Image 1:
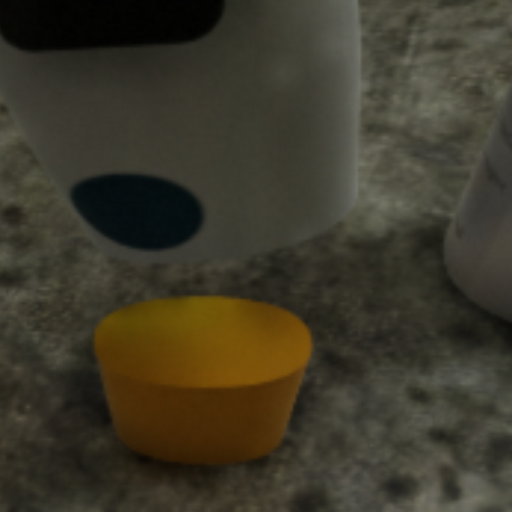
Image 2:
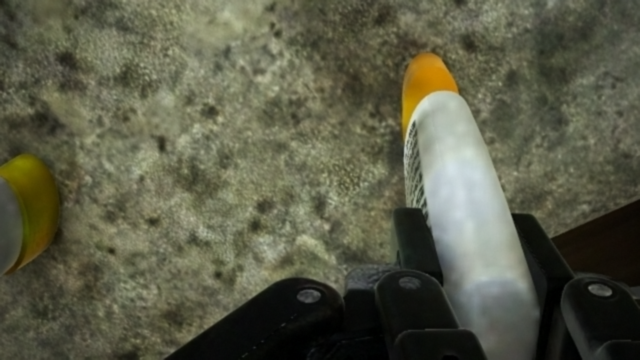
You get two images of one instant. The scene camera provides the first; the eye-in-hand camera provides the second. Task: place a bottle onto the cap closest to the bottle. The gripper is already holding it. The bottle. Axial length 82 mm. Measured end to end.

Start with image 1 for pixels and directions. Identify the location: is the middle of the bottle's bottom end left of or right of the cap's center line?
right

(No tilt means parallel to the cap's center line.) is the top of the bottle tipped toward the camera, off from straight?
yes

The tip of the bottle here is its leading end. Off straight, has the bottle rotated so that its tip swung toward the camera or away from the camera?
Away from the camera
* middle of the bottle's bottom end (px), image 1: (212, 207)
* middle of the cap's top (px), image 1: (198, 340)
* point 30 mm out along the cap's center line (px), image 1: (201, 235)
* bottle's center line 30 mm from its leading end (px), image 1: (164, 56)
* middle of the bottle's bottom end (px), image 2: (437, 148)
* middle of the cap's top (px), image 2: (431, 120)
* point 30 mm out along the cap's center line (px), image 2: (437, 147)
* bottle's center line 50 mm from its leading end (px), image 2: (461, 254)
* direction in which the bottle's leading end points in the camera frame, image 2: [0.03, -0.55, 0.84]
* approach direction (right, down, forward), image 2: [0.08, -0.35, 0.93]
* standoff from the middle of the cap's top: 35.9 mm
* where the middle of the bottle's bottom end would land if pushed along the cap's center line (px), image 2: (430, 116)
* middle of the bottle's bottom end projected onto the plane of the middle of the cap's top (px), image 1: (207, 338)

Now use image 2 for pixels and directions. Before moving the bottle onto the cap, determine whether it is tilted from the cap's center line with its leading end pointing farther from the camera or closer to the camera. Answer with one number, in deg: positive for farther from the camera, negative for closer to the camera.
-12.7
